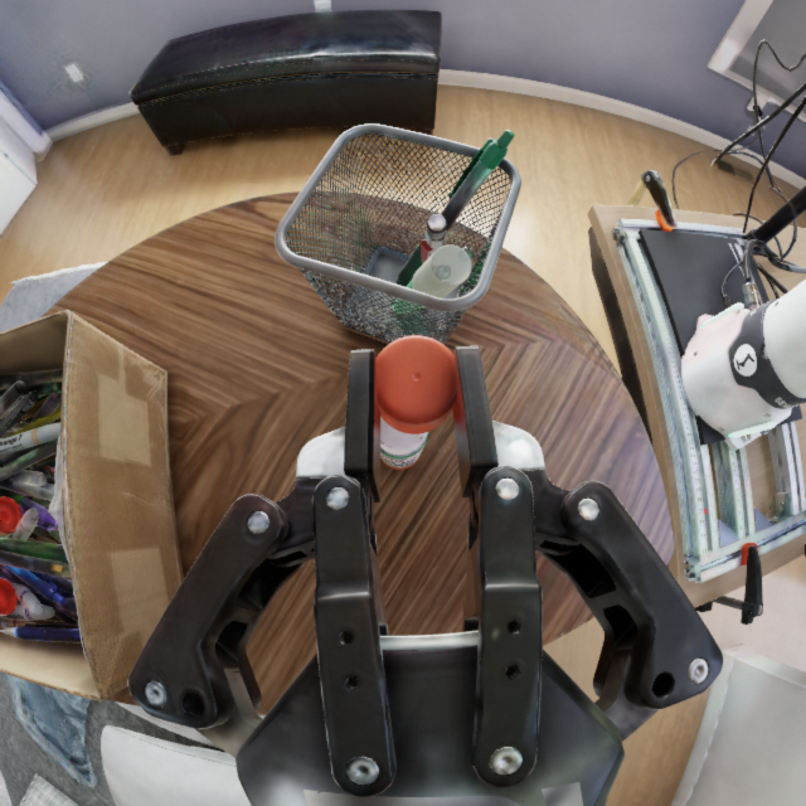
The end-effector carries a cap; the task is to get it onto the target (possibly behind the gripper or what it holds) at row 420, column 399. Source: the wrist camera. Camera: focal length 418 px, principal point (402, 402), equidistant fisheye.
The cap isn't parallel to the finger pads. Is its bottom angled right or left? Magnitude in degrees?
0.7° left
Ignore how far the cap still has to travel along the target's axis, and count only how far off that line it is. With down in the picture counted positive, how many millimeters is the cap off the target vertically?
-3.1 mm
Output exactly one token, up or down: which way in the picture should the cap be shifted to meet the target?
down
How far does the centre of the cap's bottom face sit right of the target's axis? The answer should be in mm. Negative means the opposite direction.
5.0
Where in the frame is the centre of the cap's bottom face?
(414, 394)
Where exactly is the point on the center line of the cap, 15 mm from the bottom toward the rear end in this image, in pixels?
(415, 382)
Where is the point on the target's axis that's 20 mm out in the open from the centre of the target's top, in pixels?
(399, 410)
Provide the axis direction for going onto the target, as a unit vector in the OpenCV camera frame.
[-0.01, 0.22, 0.97]
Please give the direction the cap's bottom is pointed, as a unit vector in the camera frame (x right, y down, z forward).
[0.00, 0.21, 0.98]
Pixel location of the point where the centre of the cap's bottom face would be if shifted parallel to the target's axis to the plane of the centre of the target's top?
(412, 412)
